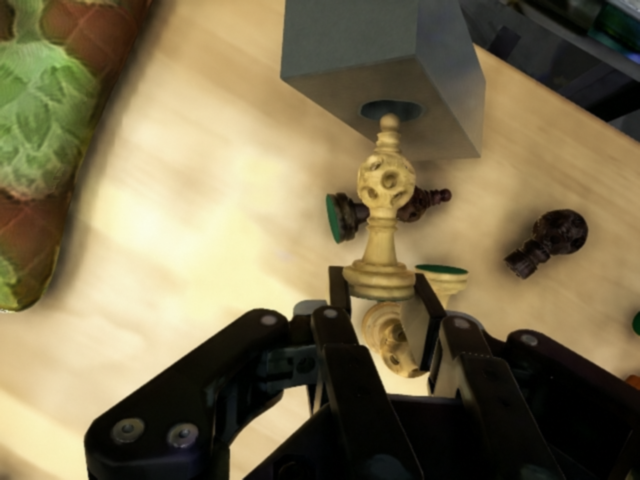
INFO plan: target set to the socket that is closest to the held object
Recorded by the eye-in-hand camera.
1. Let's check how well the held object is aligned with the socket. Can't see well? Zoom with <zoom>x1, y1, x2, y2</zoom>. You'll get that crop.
<zoom>220, 90, 550, 420</zoom>
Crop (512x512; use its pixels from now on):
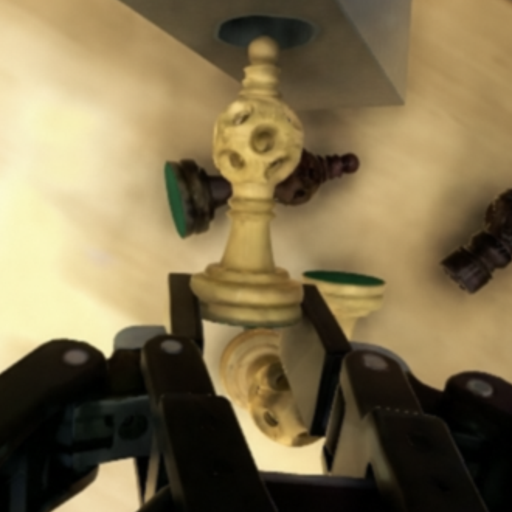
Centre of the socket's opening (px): (265, 33)
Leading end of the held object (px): (264, 37)
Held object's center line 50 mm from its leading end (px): (251, 242)
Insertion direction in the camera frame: [0.07, -1.00, 0.02]
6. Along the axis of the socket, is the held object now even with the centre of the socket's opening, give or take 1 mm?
Yes
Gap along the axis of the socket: 0.8 mm
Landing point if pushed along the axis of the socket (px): (265, 33)
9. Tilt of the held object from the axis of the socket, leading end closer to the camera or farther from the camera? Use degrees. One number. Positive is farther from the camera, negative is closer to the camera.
-5
